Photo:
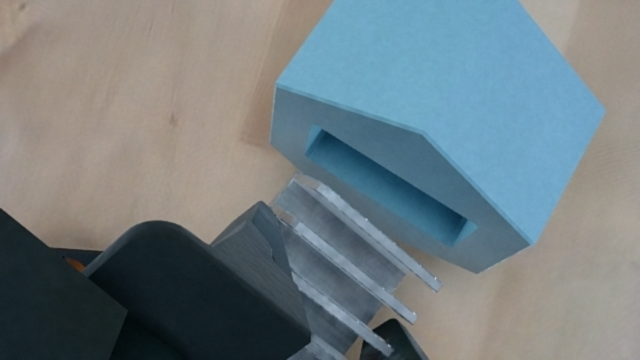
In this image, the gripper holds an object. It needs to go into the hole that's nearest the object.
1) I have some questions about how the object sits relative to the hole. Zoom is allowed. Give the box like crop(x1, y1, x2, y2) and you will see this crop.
crop(250, 0, 590, 340)
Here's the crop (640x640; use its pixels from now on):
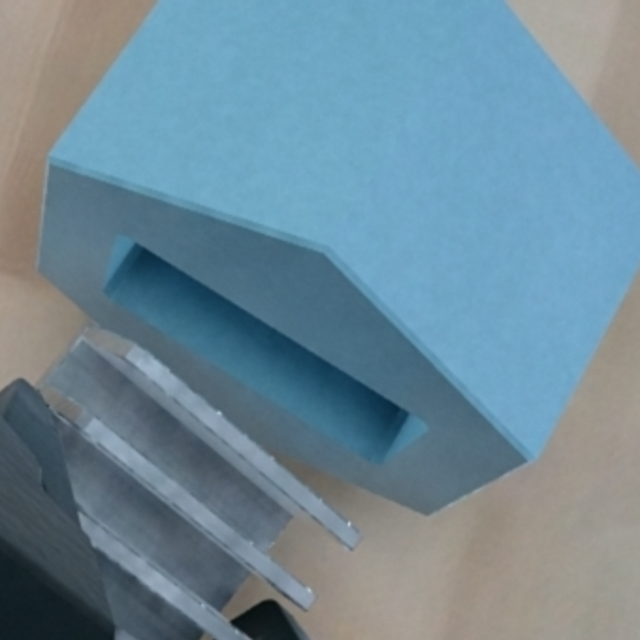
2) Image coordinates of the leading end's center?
(224, 427)
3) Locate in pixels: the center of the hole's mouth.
(254, 355)
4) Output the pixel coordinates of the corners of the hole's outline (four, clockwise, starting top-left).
(117, 230), (432, 427), (377, 467), (101, 293)
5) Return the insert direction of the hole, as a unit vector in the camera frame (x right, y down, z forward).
[0.53, -0.80, 0.30]
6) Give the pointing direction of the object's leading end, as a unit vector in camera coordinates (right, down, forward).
[0.62, -0.78, 0.10]
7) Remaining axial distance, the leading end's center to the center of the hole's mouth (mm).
6.3 mm
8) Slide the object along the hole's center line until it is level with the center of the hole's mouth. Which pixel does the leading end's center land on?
(248, 388)
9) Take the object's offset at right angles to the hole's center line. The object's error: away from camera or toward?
Away from the camera.
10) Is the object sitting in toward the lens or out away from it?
out
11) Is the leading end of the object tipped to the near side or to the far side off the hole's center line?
Near side
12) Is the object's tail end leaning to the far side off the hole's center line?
Yes
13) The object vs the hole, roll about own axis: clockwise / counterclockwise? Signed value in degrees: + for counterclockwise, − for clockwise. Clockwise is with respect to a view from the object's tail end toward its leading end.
-26.4
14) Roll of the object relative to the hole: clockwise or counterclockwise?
Clockwise
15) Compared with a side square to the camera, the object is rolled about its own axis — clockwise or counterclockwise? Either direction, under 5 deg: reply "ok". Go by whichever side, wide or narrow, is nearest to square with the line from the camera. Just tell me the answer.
Clockwise
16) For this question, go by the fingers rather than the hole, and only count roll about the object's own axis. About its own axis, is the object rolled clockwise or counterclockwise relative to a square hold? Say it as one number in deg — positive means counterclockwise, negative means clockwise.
-0.7
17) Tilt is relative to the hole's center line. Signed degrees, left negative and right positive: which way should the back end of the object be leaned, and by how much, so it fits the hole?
+5.8°
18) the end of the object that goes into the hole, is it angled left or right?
right
